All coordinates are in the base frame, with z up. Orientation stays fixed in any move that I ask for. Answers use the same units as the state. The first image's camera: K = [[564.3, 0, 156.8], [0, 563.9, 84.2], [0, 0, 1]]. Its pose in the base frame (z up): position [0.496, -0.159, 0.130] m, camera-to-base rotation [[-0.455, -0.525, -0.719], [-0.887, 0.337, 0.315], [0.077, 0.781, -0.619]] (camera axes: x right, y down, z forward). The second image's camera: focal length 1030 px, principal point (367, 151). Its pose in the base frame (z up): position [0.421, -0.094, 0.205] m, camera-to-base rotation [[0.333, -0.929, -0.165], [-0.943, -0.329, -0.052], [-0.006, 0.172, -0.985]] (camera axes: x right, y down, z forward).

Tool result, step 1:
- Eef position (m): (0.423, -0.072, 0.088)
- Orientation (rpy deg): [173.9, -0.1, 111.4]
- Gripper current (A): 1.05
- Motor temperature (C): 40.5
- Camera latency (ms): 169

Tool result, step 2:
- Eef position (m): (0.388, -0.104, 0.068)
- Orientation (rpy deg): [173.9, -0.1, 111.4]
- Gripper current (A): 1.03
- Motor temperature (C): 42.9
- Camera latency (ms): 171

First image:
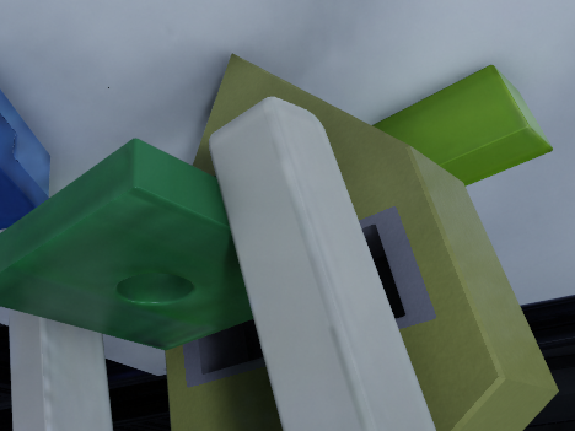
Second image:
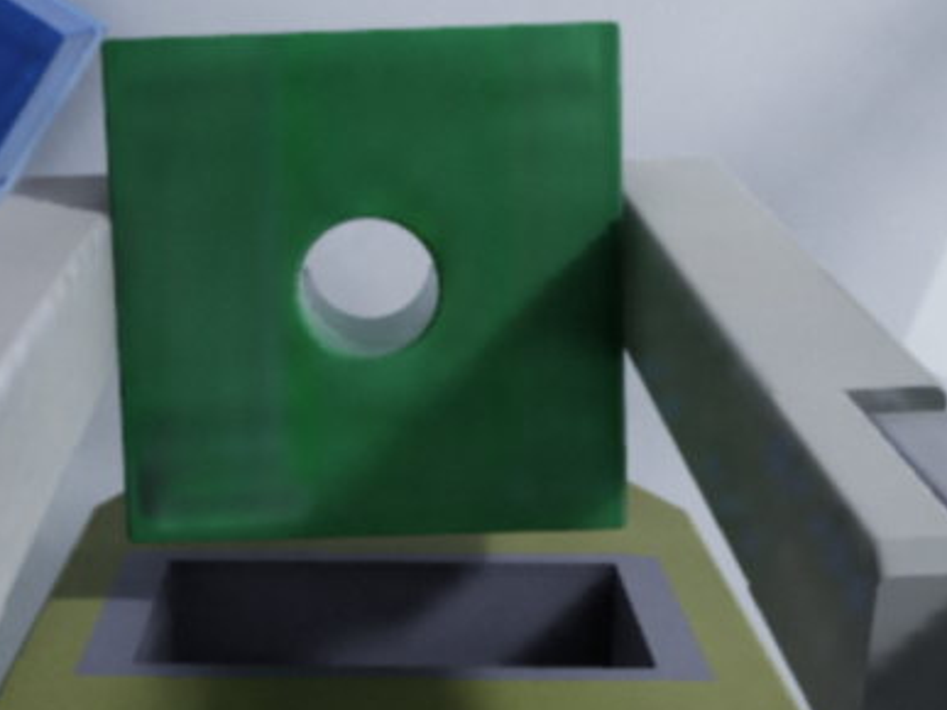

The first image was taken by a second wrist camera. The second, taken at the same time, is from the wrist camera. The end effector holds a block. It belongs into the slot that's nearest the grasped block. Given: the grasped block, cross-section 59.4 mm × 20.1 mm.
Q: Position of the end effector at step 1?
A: (0.423, -0.072, 0.088)
